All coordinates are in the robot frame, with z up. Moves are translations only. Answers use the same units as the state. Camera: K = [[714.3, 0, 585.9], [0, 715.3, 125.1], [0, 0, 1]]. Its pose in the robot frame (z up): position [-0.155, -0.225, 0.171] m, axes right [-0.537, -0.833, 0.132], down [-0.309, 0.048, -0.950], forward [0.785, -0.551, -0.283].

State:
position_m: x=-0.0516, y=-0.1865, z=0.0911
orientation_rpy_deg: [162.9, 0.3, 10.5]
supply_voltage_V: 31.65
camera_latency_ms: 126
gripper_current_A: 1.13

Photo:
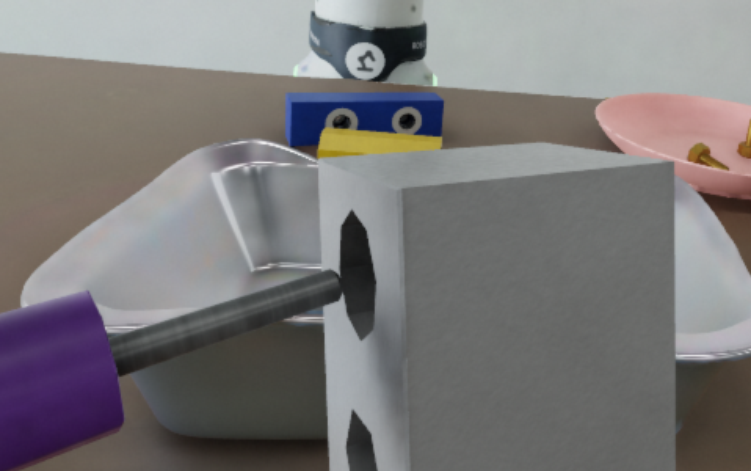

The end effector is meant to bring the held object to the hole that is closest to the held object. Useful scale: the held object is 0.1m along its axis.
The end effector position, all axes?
x=-0.0516, y=-0.1865, z=0.0911
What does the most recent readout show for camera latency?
126 ms
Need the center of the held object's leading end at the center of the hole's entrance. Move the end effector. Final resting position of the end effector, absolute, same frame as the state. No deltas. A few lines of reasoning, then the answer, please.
Now at x=-0.0516, y=-0.1865, z=0.0911
Move by x=0.0001, y=-0.0034, z=0.0011
x: -0.0516 + 0.0001 = -0.0515
y: -0.1865 - 0.0034 = -0.1899
z: 0.0911 + 0.0011 = 0.0922
Answer: x=-0.0515, y=-0.1899, z=0.0922
